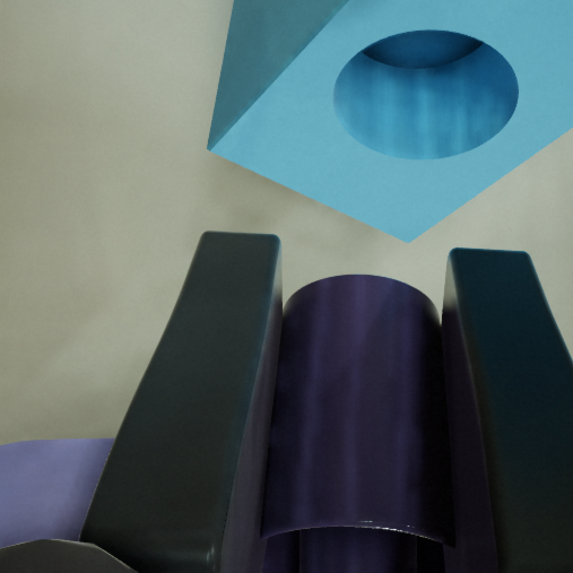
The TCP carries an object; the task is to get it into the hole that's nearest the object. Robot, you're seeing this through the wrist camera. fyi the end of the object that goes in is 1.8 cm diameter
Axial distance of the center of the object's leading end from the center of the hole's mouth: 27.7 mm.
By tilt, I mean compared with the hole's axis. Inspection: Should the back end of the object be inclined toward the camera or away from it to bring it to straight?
The back end should be inclined 2° away from the camera.

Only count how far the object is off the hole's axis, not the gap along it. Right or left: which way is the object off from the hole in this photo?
It's off to the left.

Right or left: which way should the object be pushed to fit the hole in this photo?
It should be pushed to the right.

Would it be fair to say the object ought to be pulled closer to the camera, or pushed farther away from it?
pulled

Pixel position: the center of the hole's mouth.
(424, 100)

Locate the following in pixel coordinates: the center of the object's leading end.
(360, 316)

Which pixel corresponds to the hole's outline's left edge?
(332, 102)

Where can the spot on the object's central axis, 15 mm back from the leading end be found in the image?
(358, 467)

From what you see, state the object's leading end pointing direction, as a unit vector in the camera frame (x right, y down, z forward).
[0.07, -0.72, 0.69]

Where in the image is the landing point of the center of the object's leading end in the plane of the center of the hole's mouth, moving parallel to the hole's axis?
(363, 114)
